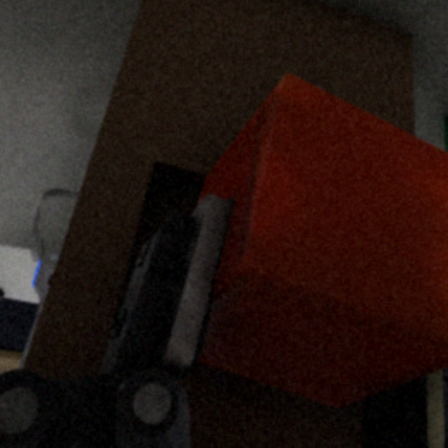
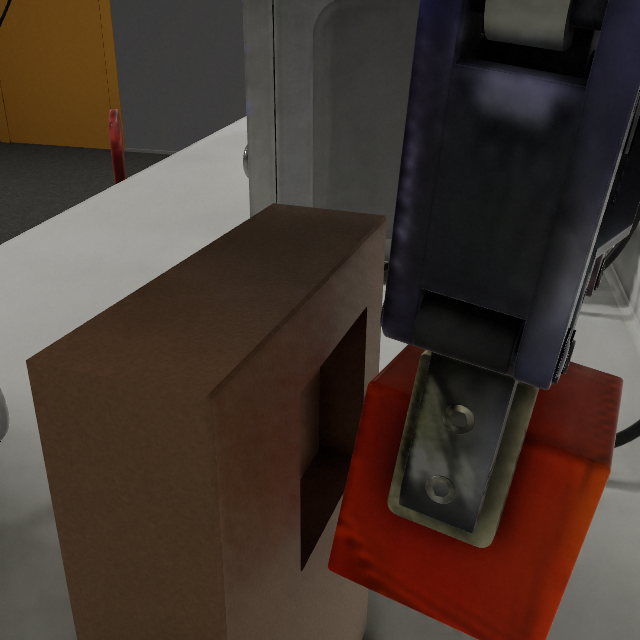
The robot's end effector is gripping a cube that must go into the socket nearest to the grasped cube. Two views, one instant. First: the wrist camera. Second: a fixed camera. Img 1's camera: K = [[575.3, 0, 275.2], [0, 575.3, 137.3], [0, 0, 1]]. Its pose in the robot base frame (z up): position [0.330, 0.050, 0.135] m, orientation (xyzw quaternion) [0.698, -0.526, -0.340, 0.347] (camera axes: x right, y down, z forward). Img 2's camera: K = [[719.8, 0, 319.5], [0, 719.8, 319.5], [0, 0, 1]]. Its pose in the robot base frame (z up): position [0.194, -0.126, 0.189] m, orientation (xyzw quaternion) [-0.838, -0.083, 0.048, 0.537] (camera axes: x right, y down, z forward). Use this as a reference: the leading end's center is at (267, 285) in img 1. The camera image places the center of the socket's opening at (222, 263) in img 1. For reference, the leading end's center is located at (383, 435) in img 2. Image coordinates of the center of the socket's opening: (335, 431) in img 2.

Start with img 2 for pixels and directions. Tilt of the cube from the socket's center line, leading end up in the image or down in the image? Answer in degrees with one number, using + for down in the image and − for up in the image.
-9
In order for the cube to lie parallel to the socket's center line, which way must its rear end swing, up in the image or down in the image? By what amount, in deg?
Up, 9°
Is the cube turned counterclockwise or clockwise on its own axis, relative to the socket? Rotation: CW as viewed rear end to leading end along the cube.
Clockwise
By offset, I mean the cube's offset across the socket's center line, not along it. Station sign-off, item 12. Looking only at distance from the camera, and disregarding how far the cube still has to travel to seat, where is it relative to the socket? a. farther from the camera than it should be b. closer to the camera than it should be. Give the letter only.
b
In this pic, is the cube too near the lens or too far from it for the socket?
Too near
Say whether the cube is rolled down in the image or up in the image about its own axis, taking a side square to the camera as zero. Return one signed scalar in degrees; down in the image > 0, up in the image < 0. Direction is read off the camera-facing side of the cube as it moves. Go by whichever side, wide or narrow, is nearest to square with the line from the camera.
30
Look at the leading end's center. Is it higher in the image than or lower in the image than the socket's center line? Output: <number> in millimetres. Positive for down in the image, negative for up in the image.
-1.7
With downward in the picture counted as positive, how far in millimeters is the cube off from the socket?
-1.7 mm
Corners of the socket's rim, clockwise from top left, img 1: (154, 160), (311, 203), (296, 376), (108, 340)
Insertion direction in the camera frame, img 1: [-0.36, 0.46, 0.81]
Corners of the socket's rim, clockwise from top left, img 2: (367, 305), (361, 459), (300, 574), (300, 393)
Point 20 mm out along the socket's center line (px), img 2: (407, 447)
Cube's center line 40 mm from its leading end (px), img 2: (543, 497)
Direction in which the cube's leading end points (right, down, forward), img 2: [-0.89, -0.30, 0.33]
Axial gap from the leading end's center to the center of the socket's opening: 15.4 mm
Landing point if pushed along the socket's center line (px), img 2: (324, 423)
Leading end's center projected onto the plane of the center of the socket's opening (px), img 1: (248, 299)
